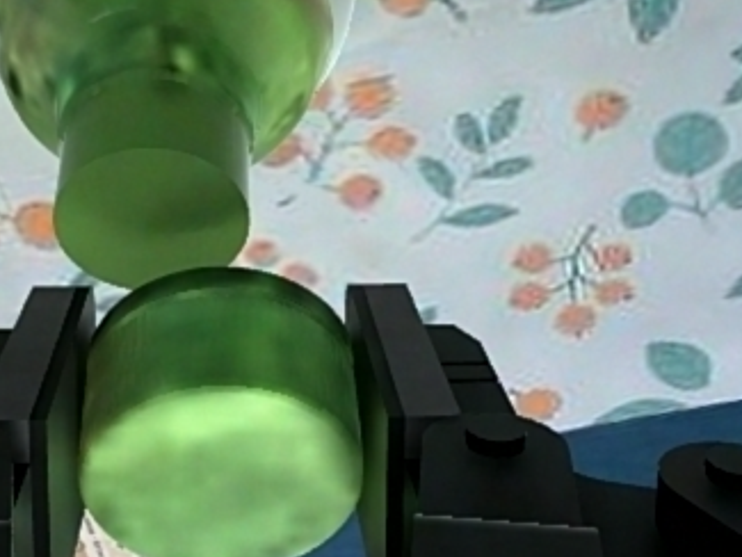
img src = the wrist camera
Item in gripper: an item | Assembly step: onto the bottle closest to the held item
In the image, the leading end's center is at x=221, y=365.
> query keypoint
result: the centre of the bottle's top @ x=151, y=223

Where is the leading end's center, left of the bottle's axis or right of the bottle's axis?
Right
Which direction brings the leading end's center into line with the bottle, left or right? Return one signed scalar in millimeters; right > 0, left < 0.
-8.9
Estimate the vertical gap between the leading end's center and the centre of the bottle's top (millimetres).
22.8 mm
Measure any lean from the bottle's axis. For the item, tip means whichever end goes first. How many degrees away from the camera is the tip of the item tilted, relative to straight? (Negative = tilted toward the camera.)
4°
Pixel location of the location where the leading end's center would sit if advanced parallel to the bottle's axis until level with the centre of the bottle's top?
x=221, y=223
